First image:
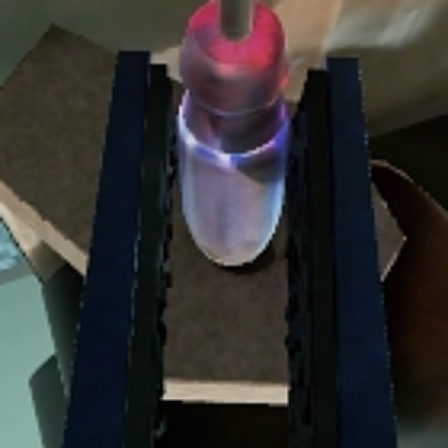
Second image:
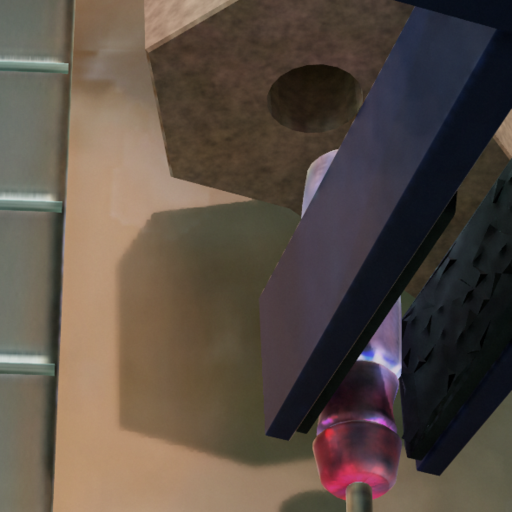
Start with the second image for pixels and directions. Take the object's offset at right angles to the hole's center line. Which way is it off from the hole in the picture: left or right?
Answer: Right
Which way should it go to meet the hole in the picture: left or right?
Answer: Left
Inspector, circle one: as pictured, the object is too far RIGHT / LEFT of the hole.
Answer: Right
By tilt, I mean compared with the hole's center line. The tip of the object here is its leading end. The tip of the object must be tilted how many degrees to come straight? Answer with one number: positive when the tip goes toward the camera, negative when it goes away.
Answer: -8°
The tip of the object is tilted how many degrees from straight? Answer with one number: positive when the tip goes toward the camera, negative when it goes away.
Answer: +8°
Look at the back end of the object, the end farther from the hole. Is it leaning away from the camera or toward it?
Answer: Away
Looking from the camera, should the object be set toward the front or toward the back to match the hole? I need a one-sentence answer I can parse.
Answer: It should be set toward the back.
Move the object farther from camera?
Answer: Yes
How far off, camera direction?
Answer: 3 mm too close to the camera.
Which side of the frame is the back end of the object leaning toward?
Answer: Left
